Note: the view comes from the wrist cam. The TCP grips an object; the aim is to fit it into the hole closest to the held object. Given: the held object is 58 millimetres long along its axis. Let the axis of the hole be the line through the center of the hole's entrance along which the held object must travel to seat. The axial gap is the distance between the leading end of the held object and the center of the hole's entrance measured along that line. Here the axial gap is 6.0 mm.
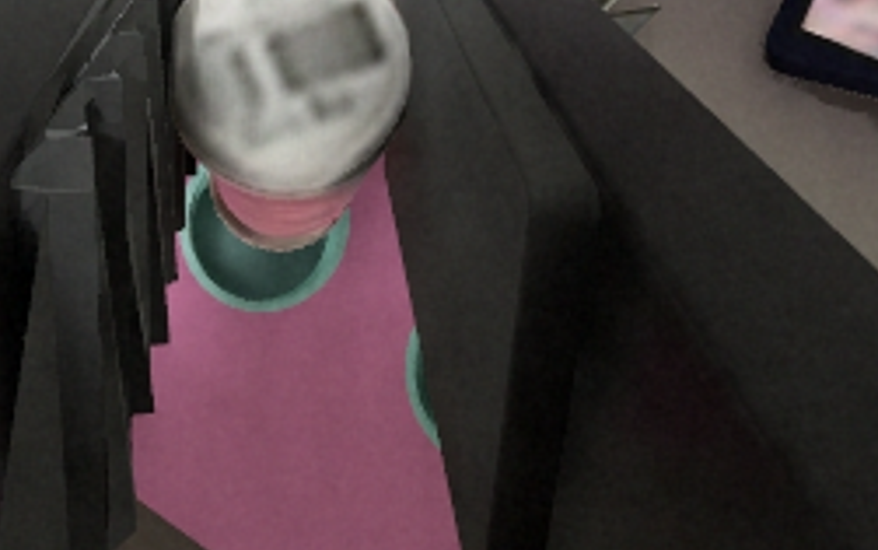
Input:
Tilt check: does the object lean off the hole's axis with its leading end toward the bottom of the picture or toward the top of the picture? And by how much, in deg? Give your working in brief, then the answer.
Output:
Leading end at (282, 173)
50 mm back along its center line: (288, 84)
If it were straight, that would be at (318, 104)
The difference has a component of 19.0 px toward the top of the picture
At about 11.13 px/mm, that's 19.0 / 11.13 = 1.7 mm
Its tail end leans asin(1.7 / 50) = 2° that way, so its leading end points toward the bottom of the picture
Answer: Down, 2 degrees

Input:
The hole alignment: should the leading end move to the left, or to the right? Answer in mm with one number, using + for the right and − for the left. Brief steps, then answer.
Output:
Leading end at (282, 173), hole at (264, 218)
Gap along the axis ≈ 6.0 mm
Pushed straight in, it lands at (279, 178)
Its miss has a component of 14.7 px to the right
Scale that way ≈ 6.71 px/mm
Offset = 14.7 / 6.71 = 2.2 mm
Answer: -2.2

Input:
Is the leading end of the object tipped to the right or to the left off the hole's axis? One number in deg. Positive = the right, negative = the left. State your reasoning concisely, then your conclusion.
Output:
Leading end at (282, 173)
50 mm back along its center line: (288, 84)
If it were straight, that would be at (318, 104)
The difference has a component of 29.4 px to the left
At about 11.23 px/mm, that's 29.4 / 11.23 = 2.6 mm
Its tail end leans asin(2.6 / 50) = 3° that way, so its leading end points to the right
Answer: 3

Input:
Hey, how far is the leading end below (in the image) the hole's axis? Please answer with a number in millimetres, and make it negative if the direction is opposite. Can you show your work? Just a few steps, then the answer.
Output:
Leading end at (282, 173), hole at (264, 218)
Gap along the axis ≈ 6.0 mm
Pushed straight in, it lands at (279, 178)
Its miss has a component of 39.8 px toward the top of the picture
Scale that way ≈ 6.92 px/mm
Offset = 39.8 / 6.92 = 5.8 mm
Answer: -5.8

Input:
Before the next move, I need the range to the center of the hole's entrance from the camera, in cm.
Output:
13.1 cm
